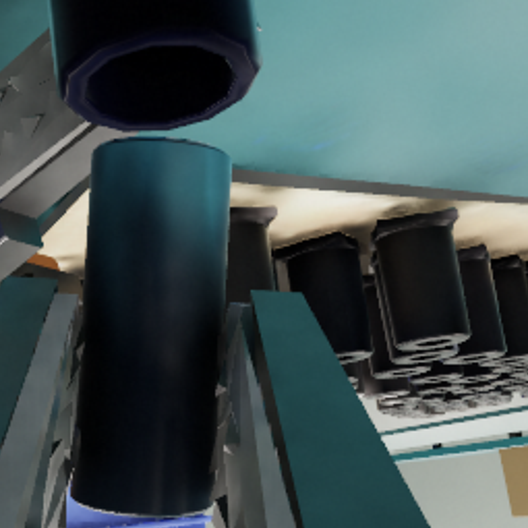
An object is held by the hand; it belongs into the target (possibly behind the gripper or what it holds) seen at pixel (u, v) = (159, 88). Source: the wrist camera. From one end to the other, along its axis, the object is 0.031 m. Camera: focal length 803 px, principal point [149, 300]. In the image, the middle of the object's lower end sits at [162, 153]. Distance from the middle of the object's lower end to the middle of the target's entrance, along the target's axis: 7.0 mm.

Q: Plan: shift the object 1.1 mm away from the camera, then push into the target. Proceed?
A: Not yet. Tilt the object's tail end 9.7 degrees right and 10.4 degrees toward the camera, pivoting on its leading end. Then make that move, and slide it straight in.
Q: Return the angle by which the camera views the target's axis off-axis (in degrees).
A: 61.4
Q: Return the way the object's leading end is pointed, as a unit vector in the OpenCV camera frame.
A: [0.06, -1.00, 0.06]
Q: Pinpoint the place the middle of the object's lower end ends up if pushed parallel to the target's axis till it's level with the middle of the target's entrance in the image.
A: [154, 83]
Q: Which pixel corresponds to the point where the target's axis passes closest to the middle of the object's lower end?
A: [167, 157]
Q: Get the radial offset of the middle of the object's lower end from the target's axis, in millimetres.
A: 1.2
